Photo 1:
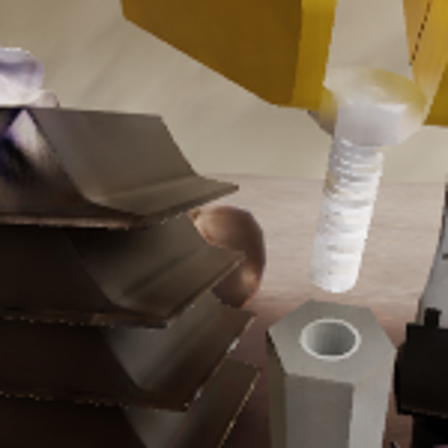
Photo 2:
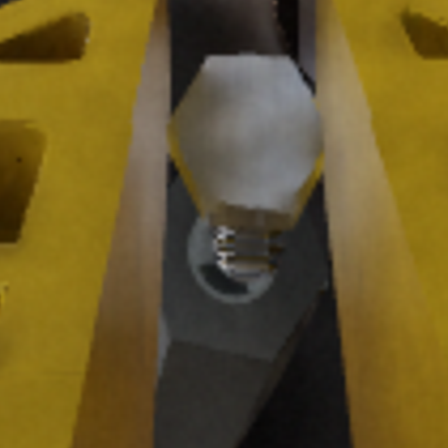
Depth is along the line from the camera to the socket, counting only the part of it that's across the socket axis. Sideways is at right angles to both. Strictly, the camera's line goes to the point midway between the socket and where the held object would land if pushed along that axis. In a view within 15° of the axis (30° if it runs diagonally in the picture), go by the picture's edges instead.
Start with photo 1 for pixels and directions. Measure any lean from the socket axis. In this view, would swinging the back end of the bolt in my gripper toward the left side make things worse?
No
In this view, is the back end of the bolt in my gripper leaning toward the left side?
No
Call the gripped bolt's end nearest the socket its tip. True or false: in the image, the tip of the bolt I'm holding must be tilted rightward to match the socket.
True
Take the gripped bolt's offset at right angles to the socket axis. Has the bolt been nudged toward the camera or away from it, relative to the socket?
Away from it
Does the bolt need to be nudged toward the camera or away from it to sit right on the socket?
Toward it
